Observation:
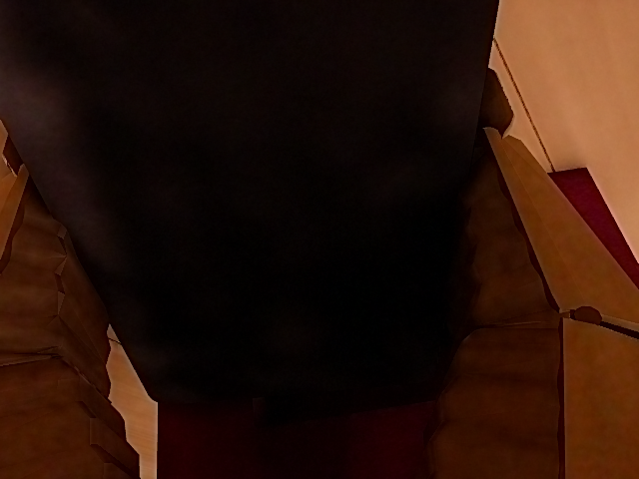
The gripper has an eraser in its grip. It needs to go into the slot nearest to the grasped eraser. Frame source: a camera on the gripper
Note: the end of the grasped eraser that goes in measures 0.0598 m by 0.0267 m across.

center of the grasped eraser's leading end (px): (293, 344)
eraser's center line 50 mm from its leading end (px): (264, 162)
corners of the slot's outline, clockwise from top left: (244, 310), (490, 272), (531, 384), (254, 429)
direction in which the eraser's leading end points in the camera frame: [0.07, 0.71, 0.70]
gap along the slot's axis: 15.5 mm
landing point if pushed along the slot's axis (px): (299, 373)
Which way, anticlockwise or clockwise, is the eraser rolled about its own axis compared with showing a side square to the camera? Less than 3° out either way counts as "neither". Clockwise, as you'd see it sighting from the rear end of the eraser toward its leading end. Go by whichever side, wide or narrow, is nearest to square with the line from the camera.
clockwise
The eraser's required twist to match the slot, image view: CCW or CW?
CCW
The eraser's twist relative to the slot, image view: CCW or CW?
CW
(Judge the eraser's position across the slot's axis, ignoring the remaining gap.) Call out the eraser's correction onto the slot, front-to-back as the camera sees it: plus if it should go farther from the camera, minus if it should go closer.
+5.6 mm
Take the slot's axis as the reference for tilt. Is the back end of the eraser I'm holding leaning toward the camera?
No.
